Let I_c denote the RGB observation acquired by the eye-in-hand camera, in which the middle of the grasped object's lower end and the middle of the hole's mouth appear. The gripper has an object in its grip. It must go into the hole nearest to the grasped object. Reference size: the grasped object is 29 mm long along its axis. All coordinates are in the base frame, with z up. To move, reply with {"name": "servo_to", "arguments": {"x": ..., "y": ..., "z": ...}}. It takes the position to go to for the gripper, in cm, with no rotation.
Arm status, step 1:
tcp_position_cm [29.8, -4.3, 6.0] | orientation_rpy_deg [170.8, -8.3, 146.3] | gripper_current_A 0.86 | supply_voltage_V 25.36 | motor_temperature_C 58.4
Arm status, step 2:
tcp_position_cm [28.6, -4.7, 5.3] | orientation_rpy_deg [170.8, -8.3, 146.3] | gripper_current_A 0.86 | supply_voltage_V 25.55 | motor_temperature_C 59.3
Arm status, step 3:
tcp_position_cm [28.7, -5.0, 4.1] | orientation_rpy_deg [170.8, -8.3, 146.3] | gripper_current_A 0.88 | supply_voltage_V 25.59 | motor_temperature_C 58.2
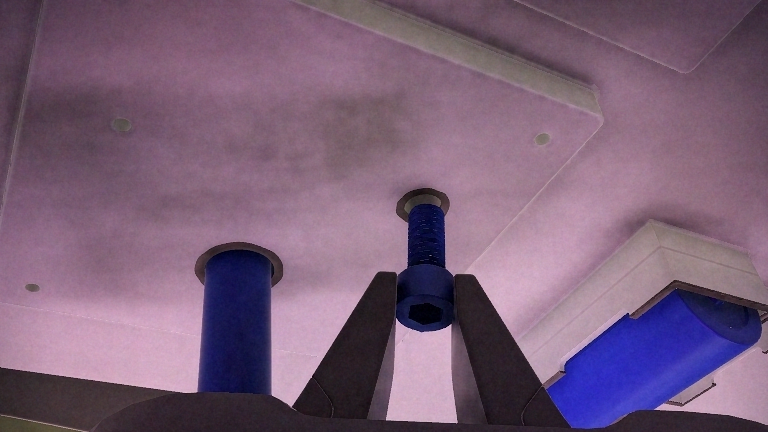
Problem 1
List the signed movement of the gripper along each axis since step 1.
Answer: [-1.1, -0.7, -1.9]
